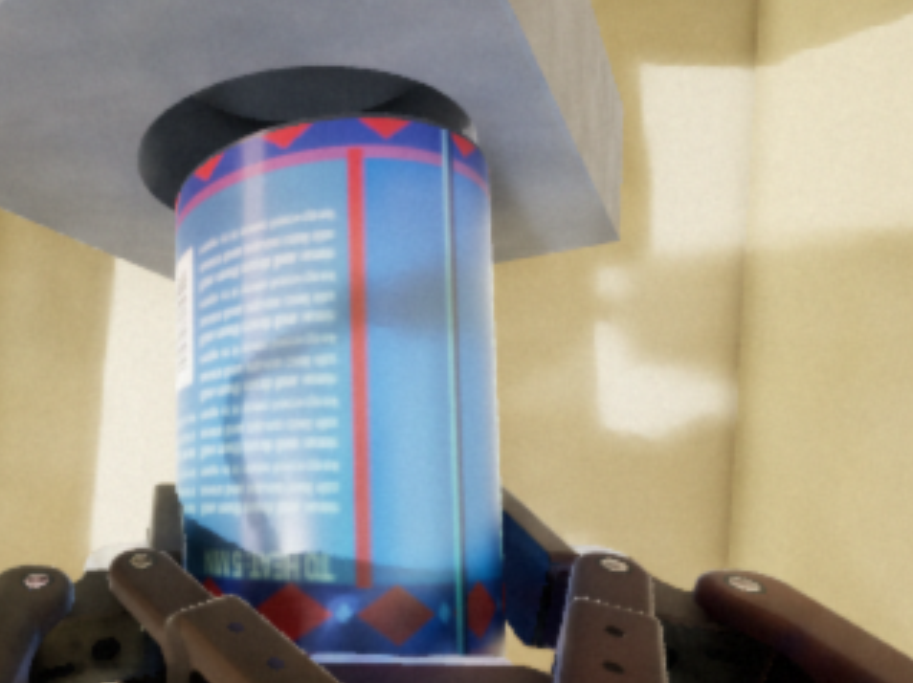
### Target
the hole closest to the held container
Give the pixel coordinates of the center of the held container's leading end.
(323, 201)
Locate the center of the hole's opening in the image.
(298, 172)
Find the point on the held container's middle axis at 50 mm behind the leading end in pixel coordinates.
(327, 400)
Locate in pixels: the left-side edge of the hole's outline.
(141, 178)
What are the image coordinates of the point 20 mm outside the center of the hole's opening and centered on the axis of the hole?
(294, 256)
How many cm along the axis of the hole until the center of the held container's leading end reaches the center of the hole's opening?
0.26 cm
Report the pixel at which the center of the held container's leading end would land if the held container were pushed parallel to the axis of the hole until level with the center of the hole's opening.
(324, 190)
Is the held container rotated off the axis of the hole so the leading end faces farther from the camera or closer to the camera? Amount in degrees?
Farther, 1 degree
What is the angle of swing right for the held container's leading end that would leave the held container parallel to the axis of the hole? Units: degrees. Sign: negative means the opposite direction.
3
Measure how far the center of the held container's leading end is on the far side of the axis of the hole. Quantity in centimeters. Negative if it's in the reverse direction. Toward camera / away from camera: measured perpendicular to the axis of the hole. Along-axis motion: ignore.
0.97
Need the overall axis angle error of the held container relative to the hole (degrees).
4 degrees
